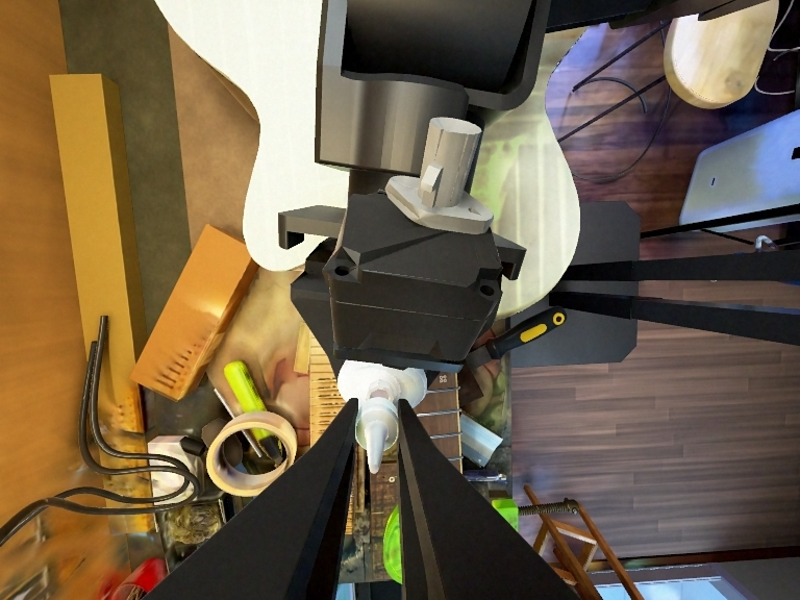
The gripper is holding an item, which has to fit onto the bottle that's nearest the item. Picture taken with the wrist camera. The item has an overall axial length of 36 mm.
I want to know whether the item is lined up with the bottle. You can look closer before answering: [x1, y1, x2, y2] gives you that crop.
[290, 360, 470, 540]
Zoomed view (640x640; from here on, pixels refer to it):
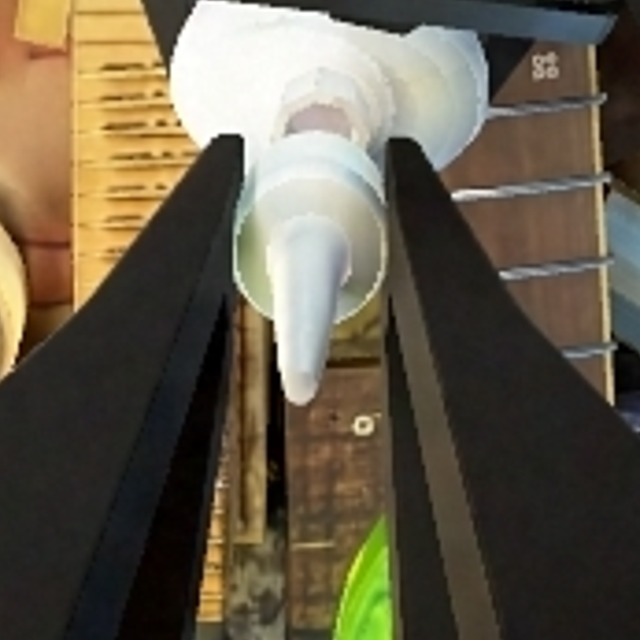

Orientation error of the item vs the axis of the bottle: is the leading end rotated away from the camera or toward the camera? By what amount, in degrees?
away, 8 degrees

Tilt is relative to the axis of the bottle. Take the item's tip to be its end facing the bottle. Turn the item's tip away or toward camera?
toward
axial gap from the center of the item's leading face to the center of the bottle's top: 12 mm
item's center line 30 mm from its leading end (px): [302, 349]
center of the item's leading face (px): [312, 207]
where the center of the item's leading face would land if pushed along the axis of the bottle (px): [318, 155]
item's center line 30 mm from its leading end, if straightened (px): [293, 399]
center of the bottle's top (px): [319, 138]

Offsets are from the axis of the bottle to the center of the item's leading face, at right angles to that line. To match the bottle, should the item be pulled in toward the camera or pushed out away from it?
Pulled in

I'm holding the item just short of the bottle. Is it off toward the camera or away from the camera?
It's off away from the camera.
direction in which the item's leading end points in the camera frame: [-0.05, 0.06, 1.00]
